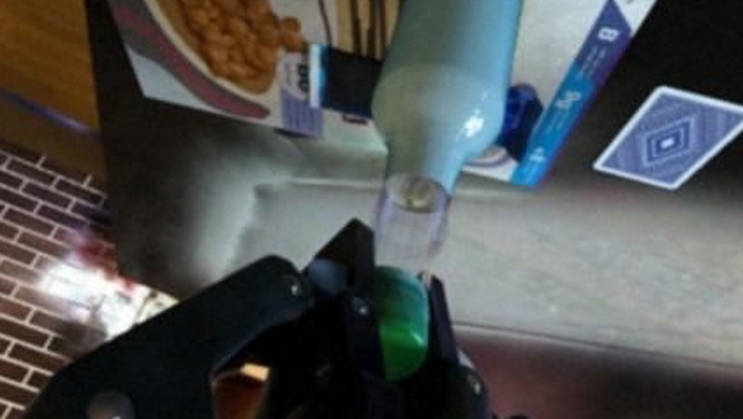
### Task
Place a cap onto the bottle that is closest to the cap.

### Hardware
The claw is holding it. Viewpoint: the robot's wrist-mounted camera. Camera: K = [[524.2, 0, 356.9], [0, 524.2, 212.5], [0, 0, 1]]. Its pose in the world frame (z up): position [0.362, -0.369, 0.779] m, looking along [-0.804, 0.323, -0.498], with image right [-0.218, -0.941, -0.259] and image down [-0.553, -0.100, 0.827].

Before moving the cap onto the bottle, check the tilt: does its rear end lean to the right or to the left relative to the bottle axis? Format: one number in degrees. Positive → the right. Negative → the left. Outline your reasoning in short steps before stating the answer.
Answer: Leading end at [383, 297]
10 mm back along its center line: [381, 323]
If it were straight, that would be at [374, 329]
The difference has a component of 5.2 px to the right
At about 3.58 px/mm, that's 5.2 / 3.58 = 1.5 mm
Its rear end leans asin(1.5 / 10) = 9° that way, so its leading end points to the left
Answer: 9
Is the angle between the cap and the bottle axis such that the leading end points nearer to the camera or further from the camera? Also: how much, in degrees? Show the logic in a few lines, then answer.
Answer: If it were straight, the cap would be seen about 68° from end-on
It's seen about 45° from end-on
Its rear end leans 68 - 45 = 23° nearer to the camera, so its leading end points further from the camera
Answer: 23° further
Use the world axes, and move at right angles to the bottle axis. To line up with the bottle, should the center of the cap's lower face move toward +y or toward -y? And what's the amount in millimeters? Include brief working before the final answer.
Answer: Move to the right ≈ 2.3 mm, along [-0.27, -0.96, 0.00]
Move further from the camera ≈ -0.1 mm, along [-0.96, 0.27, 0.00]
y: 2.3 × -0.96 + -0.1 × 0.27 = -2.2 mm
Answer: 2.2 mm -y
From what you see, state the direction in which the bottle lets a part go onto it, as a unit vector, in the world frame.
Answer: [0.00, 0.00, -1.00]
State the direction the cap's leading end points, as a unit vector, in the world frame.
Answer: [-0.34, 0.25, -0.91]
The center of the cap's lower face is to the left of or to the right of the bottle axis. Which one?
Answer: Left
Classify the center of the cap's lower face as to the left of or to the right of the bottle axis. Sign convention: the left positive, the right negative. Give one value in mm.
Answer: 2.3
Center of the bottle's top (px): [395, 280]
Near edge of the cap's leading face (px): [388, 265]
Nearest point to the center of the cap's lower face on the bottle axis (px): [390, 299]
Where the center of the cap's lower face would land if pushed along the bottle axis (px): [387, 278]
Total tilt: 25°
